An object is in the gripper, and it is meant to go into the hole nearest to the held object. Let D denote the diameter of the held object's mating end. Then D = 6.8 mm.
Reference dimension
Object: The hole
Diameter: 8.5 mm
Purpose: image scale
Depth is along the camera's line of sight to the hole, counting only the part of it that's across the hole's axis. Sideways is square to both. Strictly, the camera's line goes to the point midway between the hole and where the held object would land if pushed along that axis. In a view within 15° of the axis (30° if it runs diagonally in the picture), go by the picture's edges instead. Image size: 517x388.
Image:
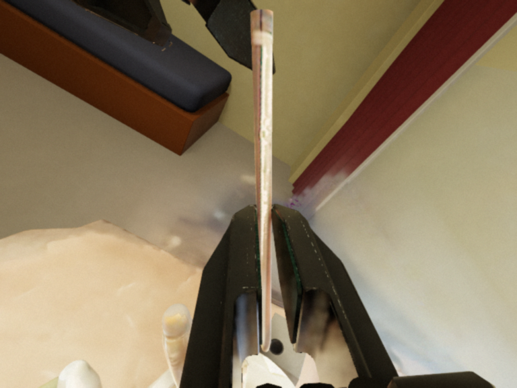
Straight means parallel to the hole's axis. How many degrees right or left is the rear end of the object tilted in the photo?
11° left.
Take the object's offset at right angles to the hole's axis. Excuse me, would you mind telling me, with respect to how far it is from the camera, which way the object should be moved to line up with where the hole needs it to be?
Farther from the camera
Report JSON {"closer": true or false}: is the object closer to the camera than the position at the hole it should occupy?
{"closer": true}
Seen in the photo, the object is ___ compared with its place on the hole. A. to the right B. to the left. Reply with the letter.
B
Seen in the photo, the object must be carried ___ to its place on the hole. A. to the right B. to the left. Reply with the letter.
A
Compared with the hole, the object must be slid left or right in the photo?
Right
